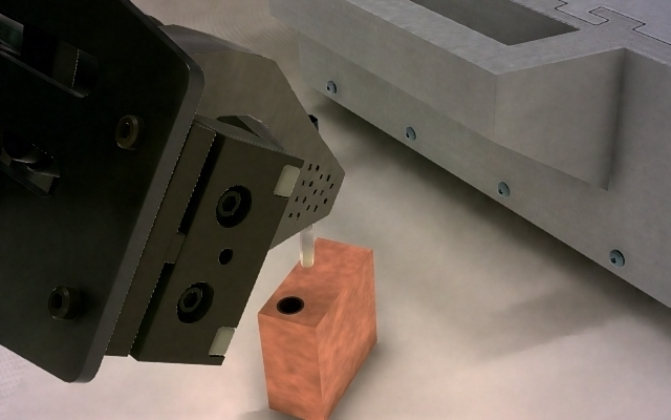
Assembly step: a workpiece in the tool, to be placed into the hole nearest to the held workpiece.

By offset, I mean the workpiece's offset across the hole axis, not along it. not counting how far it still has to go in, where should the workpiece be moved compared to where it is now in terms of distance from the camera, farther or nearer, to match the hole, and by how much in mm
nearer, 3.9 mm
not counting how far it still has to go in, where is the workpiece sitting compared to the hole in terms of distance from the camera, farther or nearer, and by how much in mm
farther, 3.9 mm
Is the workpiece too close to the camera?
No.
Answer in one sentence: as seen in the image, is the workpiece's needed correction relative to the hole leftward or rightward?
Its needed correction is leftward.
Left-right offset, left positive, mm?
-5.5 mm
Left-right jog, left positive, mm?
5.5 mm
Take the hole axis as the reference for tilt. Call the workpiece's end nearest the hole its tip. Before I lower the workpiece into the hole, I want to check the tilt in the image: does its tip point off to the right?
No
